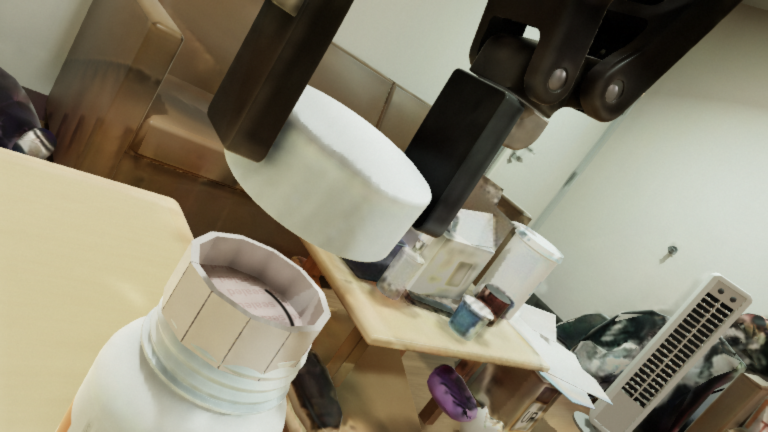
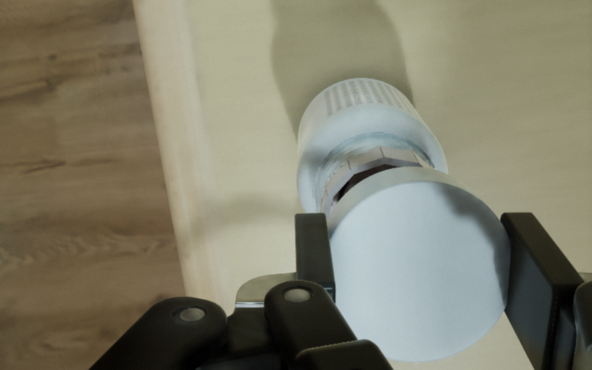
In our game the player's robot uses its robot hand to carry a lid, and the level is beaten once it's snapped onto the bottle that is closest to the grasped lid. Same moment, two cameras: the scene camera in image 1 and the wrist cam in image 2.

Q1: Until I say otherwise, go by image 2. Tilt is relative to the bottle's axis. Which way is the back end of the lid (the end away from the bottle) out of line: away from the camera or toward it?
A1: Toward it
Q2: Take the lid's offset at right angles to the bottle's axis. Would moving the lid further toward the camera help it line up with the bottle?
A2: No
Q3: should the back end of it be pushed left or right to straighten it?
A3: left
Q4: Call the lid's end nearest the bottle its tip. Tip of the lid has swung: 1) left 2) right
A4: 1
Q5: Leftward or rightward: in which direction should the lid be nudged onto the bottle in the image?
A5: Leftward
